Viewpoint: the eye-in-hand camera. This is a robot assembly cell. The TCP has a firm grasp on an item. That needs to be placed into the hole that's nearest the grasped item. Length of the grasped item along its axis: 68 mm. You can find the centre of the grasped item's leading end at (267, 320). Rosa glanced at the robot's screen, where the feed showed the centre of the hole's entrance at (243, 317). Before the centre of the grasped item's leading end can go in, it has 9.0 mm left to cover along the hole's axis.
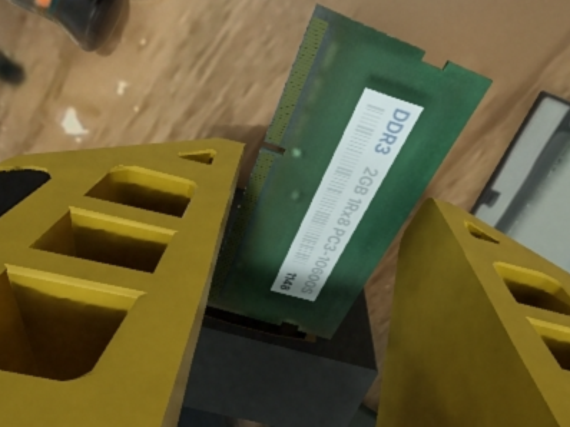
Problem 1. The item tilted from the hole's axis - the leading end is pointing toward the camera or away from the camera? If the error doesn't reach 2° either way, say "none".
Away

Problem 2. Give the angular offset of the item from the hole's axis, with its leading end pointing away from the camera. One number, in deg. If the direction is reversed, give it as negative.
7

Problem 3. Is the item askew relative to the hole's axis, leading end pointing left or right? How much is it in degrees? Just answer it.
Left, 3°

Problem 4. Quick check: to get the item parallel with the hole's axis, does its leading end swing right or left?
Right

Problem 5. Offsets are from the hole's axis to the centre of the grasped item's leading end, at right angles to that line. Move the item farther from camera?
Yes

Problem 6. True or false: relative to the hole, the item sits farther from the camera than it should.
False

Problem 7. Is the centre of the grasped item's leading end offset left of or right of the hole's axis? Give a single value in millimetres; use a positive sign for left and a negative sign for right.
-6

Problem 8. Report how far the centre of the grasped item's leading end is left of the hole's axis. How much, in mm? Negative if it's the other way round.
-6
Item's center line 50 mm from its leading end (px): (359, 140)
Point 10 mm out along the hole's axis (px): (255, 286)
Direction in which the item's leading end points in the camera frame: [-0.37, 0.78, 0.51]
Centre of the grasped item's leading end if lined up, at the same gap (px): (254, 290)
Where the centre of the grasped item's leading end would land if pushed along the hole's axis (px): (256, 348)
